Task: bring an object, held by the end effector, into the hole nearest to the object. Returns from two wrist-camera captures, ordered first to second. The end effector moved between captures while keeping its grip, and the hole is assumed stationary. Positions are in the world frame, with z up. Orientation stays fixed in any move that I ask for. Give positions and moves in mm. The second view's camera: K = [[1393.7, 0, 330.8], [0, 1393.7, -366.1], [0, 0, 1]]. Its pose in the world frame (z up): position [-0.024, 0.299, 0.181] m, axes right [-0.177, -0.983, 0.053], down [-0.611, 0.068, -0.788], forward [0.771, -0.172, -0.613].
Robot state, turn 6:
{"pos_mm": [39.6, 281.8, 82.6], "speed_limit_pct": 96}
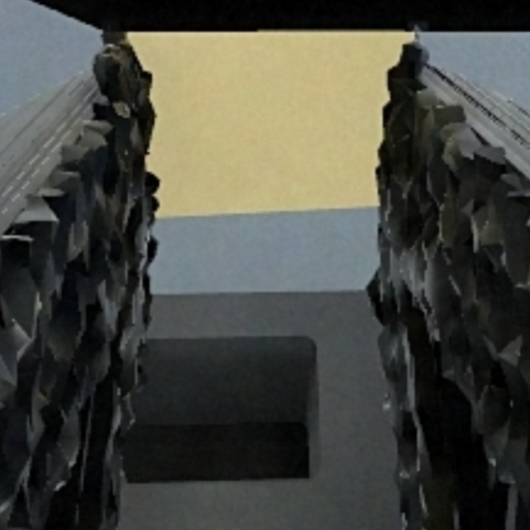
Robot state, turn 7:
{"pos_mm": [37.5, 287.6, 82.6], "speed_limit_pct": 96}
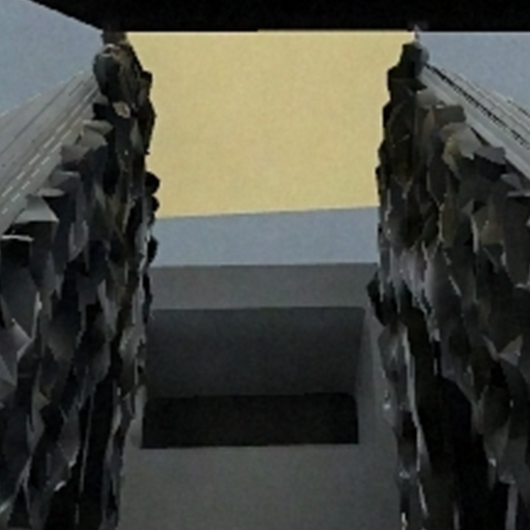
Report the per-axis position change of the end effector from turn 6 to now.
[-2.1, 5.8, 0.0]

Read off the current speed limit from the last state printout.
96%
